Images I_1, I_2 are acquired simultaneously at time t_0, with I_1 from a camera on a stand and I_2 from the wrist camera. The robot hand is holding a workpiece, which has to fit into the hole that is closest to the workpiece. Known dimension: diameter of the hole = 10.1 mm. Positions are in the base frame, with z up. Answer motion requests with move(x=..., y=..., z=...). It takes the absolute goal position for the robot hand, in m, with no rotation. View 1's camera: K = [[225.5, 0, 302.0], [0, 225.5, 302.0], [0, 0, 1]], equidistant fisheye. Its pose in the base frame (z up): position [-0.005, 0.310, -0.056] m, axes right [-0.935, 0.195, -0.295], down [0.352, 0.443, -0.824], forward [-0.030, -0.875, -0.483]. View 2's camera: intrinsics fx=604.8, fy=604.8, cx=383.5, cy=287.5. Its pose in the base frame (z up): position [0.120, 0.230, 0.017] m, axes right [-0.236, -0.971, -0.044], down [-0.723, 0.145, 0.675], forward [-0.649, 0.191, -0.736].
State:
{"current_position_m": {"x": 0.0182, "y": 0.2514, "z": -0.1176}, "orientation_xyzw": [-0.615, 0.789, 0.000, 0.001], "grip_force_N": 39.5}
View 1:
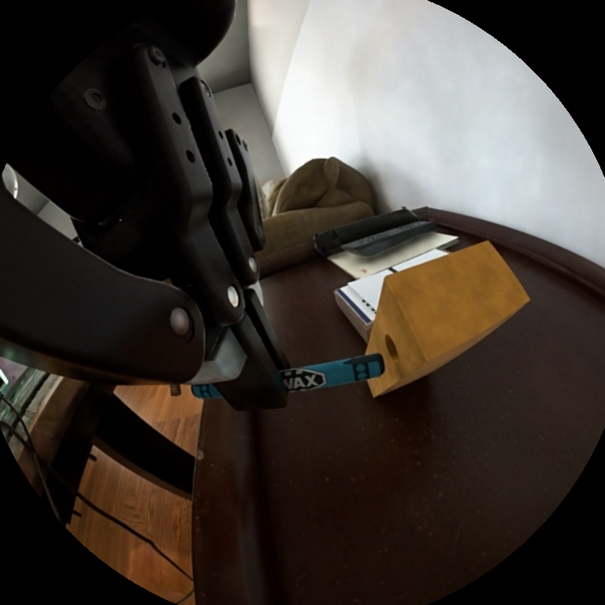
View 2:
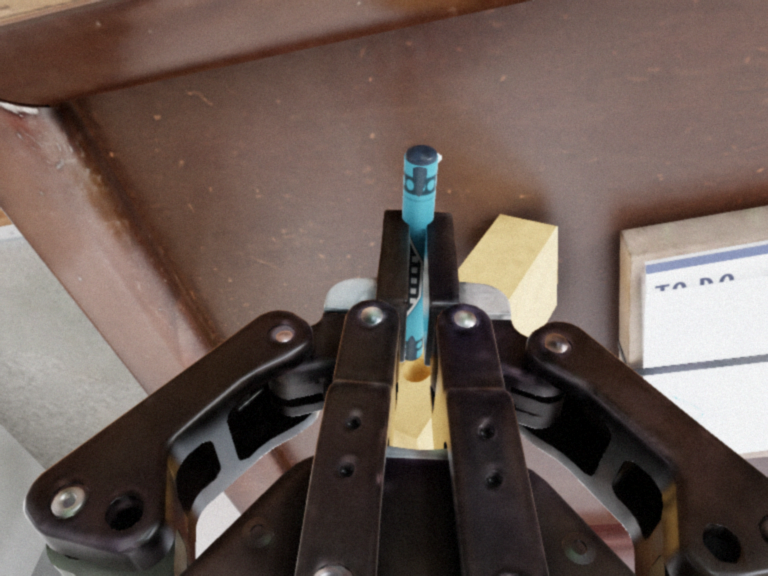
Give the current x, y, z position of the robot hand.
{"x": 0.0182, "y": 0.2514, "z": -0.1176}
